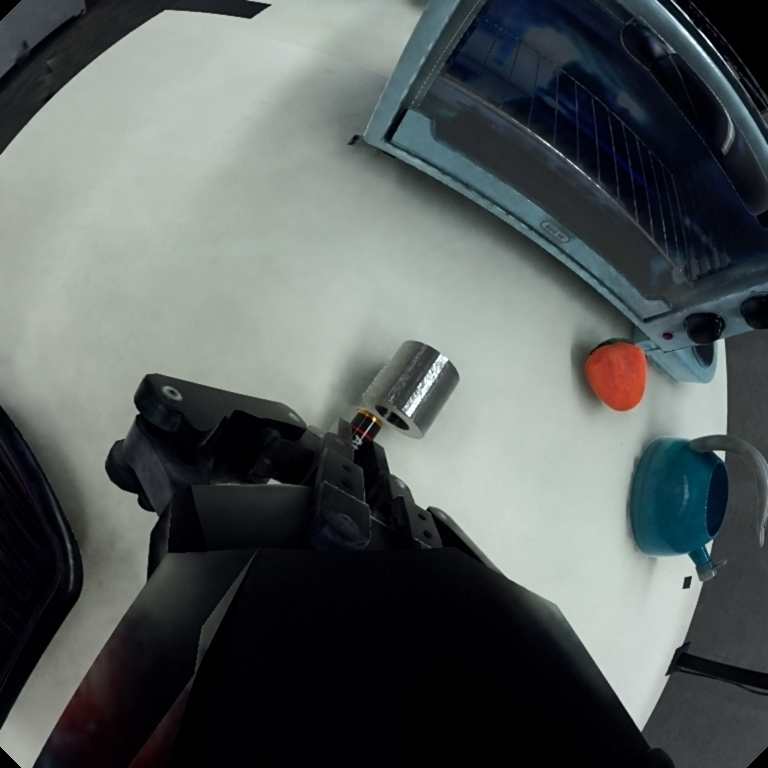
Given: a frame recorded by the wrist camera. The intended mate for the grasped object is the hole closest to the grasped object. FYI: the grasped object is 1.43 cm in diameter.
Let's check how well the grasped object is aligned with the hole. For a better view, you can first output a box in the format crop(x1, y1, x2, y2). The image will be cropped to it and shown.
crop(320, 370, 420, 470)
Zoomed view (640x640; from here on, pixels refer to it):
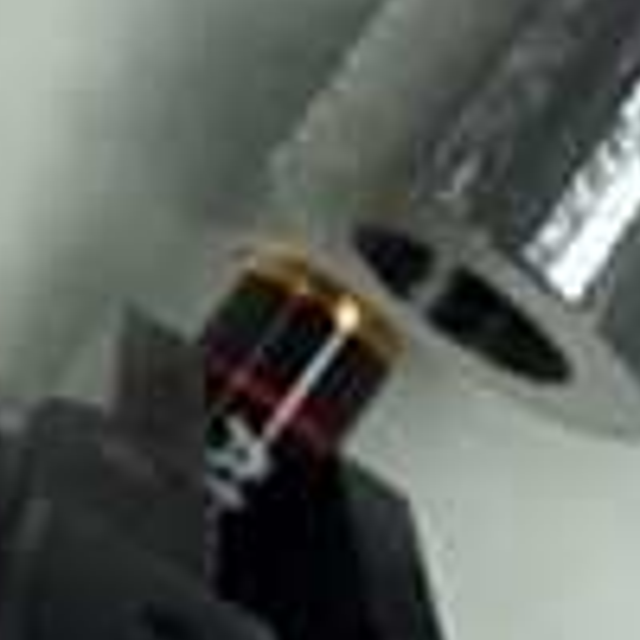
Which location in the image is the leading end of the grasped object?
[330, 301]
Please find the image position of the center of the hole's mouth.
[460, 307]
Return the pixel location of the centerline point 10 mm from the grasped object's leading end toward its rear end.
[254, 408]
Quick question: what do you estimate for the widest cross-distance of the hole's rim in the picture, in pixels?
263 px
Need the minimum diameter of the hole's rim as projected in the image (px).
68 px
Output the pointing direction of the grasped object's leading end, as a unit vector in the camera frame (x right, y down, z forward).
[0.55, -0.77, 0.32]
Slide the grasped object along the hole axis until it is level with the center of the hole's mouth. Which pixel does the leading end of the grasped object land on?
[364, 254]
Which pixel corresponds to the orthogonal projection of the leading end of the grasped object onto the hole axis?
[427, 355]
